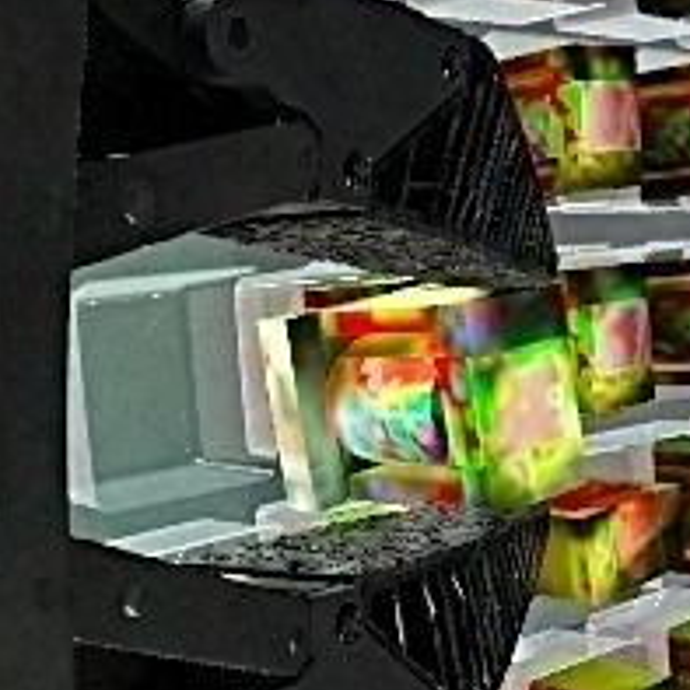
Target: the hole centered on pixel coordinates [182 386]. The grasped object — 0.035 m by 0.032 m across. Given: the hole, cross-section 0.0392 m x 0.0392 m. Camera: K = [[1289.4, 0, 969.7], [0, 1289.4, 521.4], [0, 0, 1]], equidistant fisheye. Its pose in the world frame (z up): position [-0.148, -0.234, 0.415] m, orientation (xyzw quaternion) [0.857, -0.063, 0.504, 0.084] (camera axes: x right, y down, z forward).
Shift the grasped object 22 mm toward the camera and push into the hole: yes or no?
No. Turn the grasped object 5.3° clockwise, as seen from its back end. Then make that move, and guide it straight in.
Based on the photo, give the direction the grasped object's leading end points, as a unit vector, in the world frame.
[0.00, 0.00, -1.00]
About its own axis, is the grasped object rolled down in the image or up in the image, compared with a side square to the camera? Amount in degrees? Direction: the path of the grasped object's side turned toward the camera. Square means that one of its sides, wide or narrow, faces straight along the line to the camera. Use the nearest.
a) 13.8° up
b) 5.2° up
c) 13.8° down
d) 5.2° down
c
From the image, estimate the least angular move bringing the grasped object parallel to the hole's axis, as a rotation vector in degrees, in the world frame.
[0, 0, 0]
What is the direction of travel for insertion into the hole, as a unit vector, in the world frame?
[0.00, 0.00, -1.00]
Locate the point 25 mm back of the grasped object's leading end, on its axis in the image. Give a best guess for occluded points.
(421, 394)
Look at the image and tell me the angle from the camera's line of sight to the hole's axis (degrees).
26.1
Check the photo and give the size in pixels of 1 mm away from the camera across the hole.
4.7
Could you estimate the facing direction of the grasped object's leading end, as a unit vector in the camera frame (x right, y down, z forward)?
[-0.88, -0.08, 0.48]
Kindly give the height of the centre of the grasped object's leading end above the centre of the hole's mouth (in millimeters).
21
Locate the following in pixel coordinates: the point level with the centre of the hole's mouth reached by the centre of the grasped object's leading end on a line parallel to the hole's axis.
(282, 391)
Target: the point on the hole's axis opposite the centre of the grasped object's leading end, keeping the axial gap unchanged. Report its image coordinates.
(234, 387)
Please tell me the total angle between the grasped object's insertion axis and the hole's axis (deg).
0.3
